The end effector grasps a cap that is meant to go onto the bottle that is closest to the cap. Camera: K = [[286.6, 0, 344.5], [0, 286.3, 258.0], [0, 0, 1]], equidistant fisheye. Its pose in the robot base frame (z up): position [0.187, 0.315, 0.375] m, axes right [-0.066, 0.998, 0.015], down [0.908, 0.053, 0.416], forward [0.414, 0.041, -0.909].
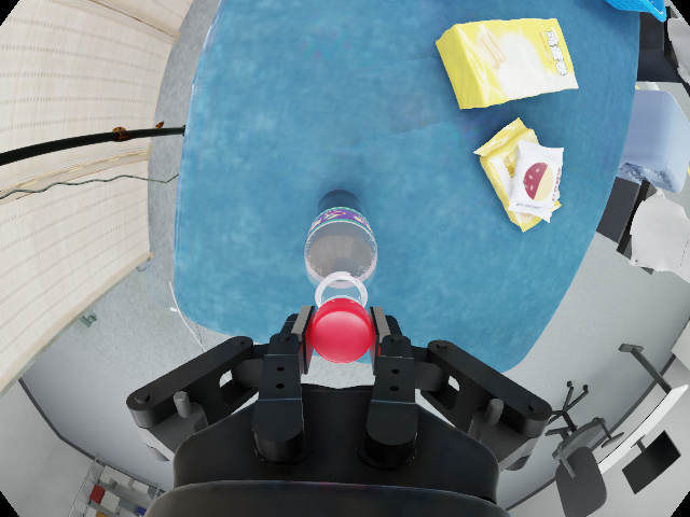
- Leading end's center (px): (341, 325)
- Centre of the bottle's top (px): (341, 312)
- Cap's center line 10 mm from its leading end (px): (341, 332)
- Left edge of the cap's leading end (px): (312, 325)
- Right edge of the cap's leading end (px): (370, 325)
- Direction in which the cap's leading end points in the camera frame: [-0.01, -0.12, 0.99]
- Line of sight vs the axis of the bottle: 35 degrees
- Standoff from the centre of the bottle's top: 16 mm
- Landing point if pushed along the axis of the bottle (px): (341, 308)
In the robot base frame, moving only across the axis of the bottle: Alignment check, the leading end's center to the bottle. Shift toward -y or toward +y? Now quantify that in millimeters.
0 mm
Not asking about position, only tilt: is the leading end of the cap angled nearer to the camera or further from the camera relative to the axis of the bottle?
Further
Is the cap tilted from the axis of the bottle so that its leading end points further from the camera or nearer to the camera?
Further
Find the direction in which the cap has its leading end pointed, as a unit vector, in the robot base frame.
[0.30, 0.03, -0.95]
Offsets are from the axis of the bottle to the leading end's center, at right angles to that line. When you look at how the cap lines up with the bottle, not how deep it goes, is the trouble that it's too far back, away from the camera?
No
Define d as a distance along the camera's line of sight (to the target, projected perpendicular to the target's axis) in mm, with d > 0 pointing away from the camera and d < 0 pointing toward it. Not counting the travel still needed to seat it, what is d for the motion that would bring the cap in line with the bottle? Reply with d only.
3
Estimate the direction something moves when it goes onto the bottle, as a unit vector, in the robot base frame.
[0.00, 0.00, -1.00]
